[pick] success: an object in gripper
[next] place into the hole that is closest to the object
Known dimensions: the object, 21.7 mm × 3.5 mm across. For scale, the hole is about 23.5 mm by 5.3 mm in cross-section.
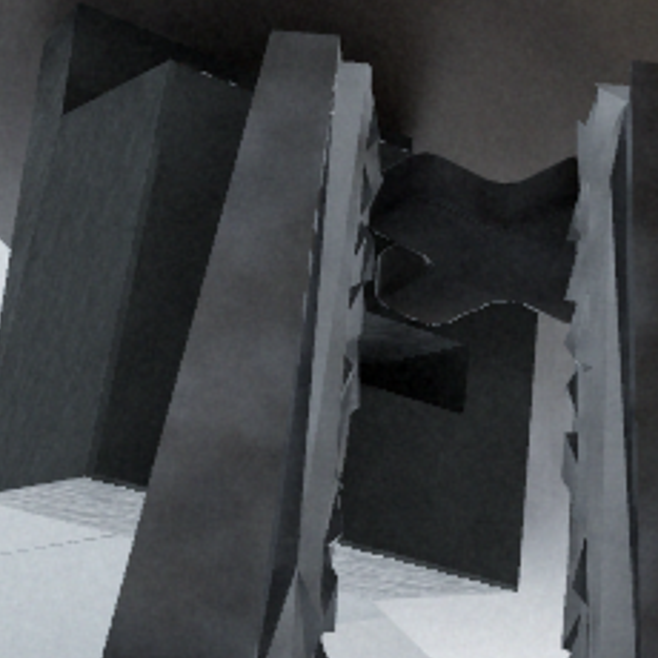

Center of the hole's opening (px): (346, 341)
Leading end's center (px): (401, 292)
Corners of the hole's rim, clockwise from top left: (224, 264), (470, 346), (463, 415), (211, 335)
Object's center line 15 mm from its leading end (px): (548, 222)
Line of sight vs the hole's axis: 35°
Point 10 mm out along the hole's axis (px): (423, 322)
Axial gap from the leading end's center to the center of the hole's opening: 9.3 mm
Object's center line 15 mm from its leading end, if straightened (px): (531, 257)
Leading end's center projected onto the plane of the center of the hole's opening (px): (330, 311)
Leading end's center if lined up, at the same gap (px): (417, 323)
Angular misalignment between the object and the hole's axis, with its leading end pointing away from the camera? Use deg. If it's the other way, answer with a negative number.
-10
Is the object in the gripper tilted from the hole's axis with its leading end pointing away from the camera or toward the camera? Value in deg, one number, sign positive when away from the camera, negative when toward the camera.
-10
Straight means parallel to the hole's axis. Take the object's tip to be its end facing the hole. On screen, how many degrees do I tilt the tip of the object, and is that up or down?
7°, up
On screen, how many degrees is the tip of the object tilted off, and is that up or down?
7°, down
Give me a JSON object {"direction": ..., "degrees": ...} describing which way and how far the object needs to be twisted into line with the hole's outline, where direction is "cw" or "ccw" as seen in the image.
{"direction": "ccw", "degrees": 3}
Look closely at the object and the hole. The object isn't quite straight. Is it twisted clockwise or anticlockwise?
clockwise
